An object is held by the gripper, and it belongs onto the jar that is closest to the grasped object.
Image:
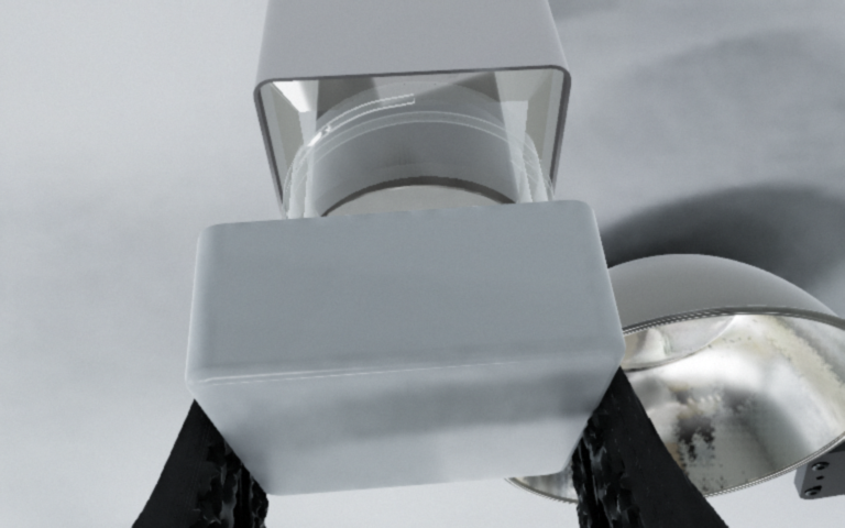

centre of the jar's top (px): (421, 265)
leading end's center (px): (403, 306)
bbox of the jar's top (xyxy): [284, 163, 554, 343]
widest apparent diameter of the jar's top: 270 px
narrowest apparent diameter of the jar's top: 176 px
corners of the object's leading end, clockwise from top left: (190, 224), (598, 196), (546, 361), (267, 382)
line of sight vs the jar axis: 49.3°
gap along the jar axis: 12 mm
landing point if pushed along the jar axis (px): (401, 257)

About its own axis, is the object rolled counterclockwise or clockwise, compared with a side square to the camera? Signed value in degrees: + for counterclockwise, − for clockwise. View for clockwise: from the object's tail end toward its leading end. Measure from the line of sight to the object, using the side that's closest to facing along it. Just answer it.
0.0

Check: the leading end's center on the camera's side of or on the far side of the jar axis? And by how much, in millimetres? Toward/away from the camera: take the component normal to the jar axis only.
3 mm to the camera's side

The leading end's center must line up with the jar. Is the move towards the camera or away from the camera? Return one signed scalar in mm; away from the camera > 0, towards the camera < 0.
3

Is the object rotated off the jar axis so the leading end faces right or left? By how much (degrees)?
1.1° left

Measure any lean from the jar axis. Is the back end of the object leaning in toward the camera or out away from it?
away
